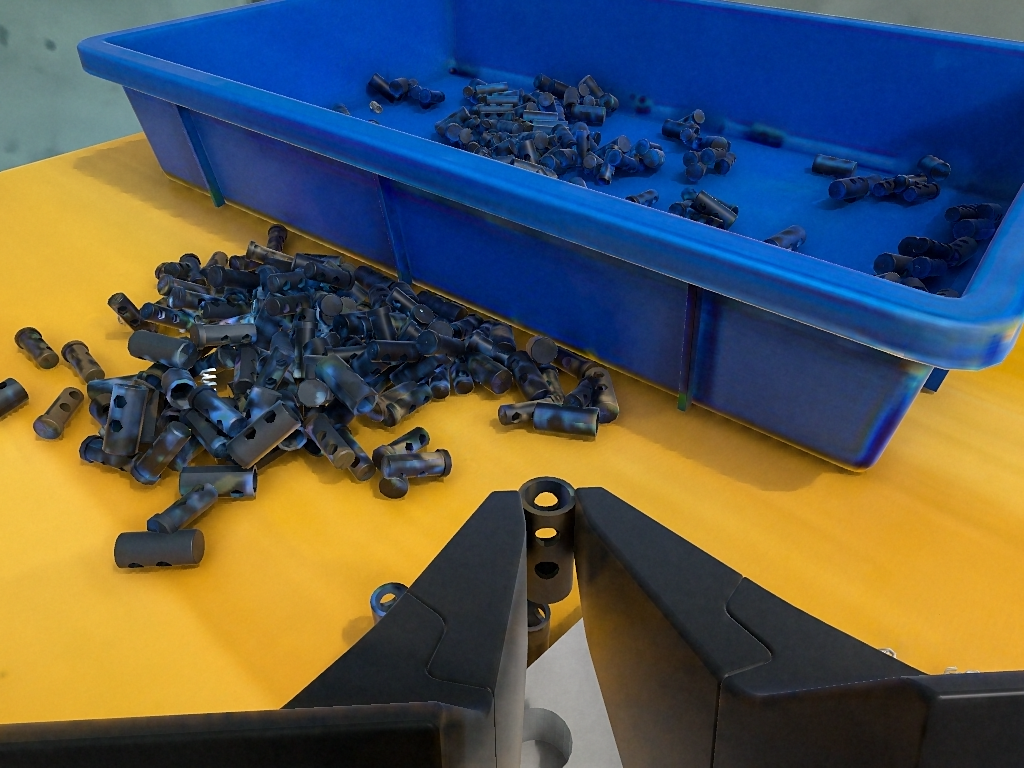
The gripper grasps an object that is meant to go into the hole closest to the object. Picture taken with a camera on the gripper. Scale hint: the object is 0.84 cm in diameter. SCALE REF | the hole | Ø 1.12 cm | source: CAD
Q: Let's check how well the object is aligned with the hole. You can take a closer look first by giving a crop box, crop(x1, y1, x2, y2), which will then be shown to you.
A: crop(370, 398, 740, 768)
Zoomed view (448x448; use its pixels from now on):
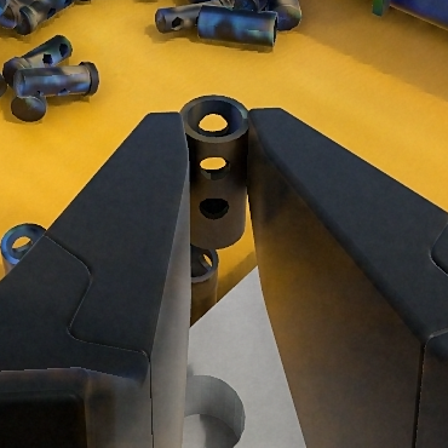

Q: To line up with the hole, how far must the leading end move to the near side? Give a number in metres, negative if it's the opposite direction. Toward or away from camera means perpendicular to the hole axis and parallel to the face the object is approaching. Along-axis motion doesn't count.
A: 0.0130

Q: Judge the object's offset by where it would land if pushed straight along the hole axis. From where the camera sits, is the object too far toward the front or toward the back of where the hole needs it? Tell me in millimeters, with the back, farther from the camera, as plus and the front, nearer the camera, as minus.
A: +13.0 mm

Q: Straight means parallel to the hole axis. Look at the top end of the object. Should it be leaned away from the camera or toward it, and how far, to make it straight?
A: Toward the camera, 5.5 degrees

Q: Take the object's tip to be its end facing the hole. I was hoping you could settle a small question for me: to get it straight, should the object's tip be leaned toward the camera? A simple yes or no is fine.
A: No

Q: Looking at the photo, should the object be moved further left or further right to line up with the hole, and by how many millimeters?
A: Further left, 0.7 mm

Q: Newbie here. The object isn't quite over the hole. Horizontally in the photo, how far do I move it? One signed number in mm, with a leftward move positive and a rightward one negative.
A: +0.7 mm

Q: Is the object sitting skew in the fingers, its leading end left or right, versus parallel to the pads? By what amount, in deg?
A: 0.0°

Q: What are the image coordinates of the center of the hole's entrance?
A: [202, 416]

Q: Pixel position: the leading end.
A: [212, 225]

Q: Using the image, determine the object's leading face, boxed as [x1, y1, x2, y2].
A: [179, 201, 245, 251]

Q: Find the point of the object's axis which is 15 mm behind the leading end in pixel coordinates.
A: [214, 137]

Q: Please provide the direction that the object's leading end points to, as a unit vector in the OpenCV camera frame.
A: [0.01, 0.84, 0.54]

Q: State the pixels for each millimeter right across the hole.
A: 7.6

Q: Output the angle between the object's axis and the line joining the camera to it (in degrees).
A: 42.5°

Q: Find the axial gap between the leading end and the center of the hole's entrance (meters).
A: 0.0230 m

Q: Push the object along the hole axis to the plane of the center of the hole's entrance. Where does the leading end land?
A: [209, 326]

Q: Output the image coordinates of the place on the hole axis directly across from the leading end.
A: [204, 318]
